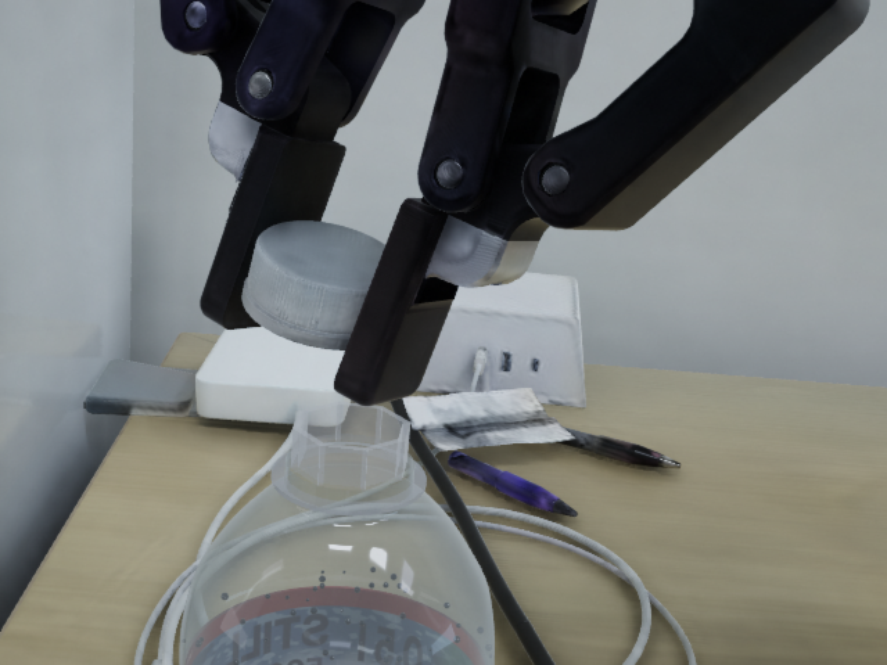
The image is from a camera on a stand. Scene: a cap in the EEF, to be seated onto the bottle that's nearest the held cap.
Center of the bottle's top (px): (352, 425)
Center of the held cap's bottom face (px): (318, 310)
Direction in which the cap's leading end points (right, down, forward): [-0.24, 0.86, 0.45]
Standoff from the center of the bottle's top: 24.7 mm
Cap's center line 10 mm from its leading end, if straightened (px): (321, 258)
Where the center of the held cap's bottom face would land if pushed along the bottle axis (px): (312, 432)

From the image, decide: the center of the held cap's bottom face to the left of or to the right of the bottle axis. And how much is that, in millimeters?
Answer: Left, 7.5 mm

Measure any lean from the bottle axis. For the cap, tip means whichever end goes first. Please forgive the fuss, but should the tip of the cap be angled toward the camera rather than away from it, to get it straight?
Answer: Yes

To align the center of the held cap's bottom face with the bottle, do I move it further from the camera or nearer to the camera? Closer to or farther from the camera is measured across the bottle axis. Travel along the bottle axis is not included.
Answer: Further

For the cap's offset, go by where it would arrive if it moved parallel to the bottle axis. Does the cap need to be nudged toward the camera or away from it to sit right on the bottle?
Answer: Away from it
